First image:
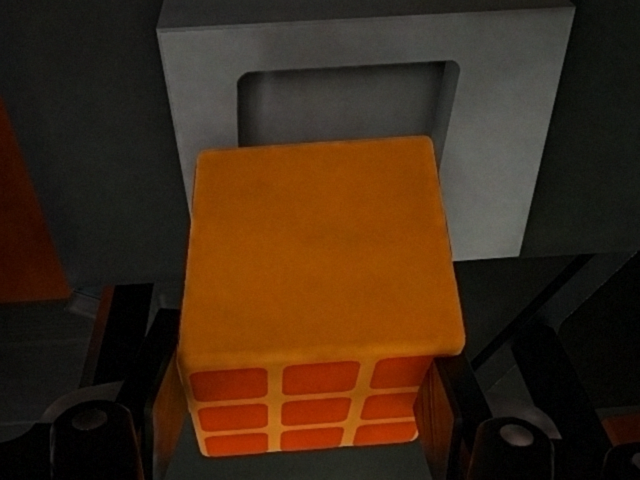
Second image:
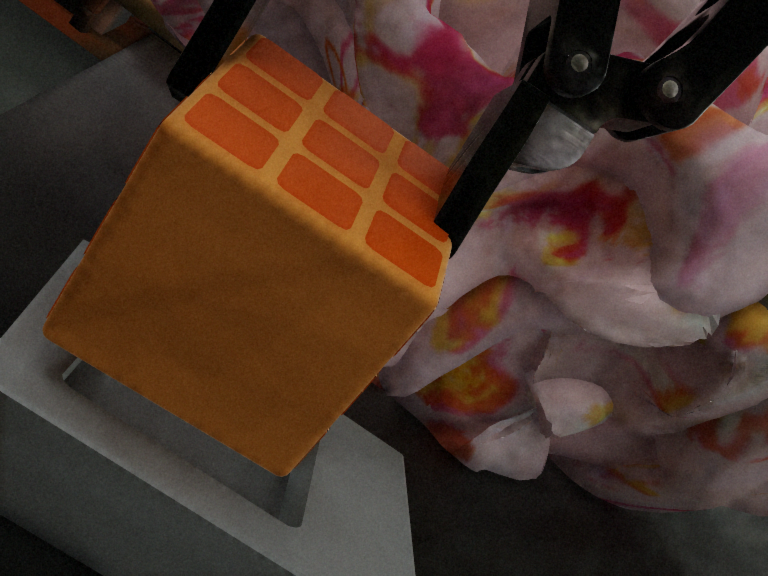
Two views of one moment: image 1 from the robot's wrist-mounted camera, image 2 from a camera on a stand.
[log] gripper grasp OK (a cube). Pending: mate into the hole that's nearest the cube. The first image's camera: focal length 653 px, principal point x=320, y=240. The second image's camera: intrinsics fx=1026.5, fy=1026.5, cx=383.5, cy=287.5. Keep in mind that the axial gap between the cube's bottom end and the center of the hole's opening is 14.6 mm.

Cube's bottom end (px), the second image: x=206, y=340
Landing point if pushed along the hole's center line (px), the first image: x=305, y=179

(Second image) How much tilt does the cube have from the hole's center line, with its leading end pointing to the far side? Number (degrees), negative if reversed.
14.7
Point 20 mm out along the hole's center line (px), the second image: x=261, y=338
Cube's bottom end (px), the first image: x=309, y=209
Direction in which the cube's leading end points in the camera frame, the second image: [-0.58, 0.65, 0.48]

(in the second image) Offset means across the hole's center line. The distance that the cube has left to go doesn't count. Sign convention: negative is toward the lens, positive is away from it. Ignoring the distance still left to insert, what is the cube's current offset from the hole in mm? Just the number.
-7.2

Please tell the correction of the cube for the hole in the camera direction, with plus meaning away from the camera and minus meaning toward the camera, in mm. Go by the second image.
+7.2 mm
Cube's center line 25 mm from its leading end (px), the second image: x=266, y=264
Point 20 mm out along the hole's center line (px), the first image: x=349, y=201
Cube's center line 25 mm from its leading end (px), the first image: x=315, y=288

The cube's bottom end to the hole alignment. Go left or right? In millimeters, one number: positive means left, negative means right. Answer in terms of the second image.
-9.2

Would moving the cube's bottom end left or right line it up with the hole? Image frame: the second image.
Right
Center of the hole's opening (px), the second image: x=210, y=403
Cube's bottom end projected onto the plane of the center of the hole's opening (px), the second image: x=168, y=389
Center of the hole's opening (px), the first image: x=341, y=160

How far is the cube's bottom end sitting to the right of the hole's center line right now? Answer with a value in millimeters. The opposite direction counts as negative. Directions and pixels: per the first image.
-10.9

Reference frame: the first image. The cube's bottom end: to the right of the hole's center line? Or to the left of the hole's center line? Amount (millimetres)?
10.9 mm left
